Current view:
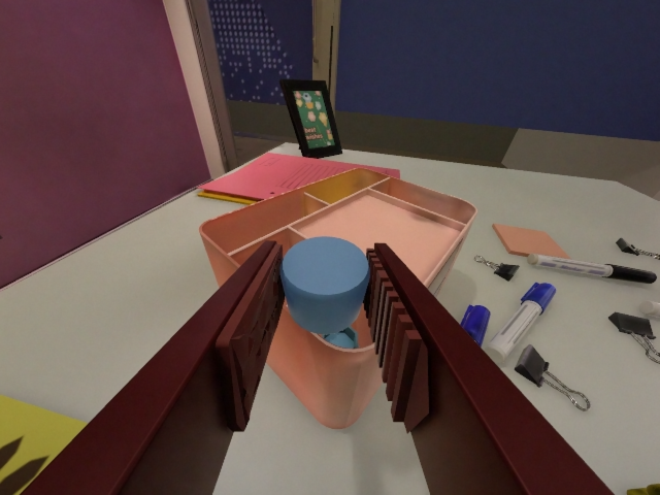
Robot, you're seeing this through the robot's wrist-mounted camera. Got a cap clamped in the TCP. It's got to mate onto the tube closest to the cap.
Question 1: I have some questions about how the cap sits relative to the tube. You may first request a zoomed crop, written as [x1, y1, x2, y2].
[220, 240, 440, 460]
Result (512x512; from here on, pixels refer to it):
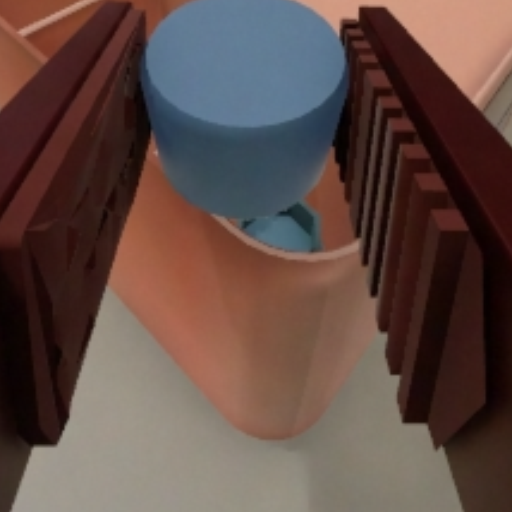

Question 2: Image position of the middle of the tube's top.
(278, 228)

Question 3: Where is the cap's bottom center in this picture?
(243, 148)

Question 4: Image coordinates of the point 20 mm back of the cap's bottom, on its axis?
(245, 54)

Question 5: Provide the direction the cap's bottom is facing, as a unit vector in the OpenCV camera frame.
[-0.03, 0.78, 0.62]

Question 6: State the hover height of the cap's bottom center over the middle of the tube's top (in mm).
43.7 mm

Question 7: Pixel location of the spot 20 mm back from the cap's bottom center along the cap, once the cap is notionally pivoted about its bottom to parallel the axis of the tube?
(249, 52)

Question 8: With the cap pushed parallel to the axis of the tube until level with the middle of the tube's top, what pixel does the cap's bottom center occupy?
(234, 283)

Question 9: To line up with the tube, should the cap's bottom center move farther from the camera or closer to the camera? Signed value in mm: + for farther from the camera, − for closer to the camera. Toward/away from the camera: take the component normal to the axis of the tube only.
+13.5

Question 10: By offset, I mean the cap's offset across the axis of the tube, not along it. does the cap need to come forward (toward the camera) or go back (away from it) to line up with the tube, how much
back, 13.5 mm

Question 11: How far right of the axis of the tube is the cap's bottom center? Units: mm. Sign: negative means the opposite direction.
-8.2

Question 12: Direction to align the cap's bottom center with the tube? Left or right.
Right

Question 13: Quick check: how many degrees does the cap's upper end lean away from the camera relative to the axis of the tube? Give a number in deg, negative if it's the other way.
-1

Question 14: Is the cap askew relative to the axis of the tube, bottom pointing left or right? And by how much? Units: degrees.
Right, 1°
